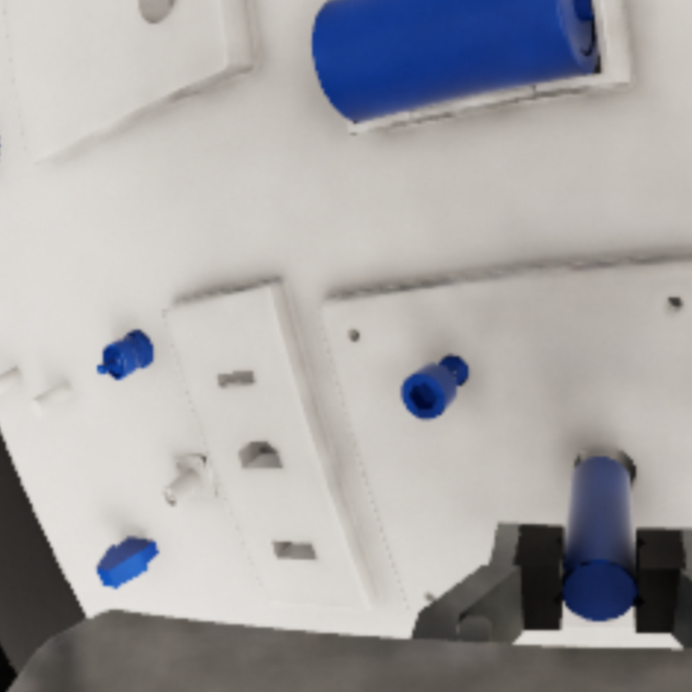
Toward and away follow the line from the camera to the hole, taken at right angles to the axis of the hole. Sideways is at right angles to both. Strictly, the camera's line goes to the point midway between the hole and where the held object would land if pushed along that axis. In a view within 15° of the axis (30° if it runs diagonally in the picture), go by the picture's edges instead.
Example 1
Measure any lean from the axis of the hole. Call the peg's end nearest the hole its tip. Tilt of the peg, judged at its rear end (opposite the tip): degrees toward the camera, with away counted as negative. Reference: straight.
6°
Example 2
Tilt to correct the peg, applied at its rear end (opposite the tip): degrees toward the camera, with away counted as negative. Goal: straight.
-6°
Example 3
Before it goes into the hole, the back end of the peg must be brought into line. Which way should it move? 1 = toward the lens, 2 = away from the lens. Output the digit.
2
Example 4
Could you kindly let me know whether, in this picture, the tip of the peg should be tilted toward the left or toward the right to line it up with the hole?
The tip should be tilted toward the right.
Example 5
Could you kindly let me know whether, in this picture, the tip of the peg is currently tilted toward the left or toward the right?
The tip is tilted toward the left.
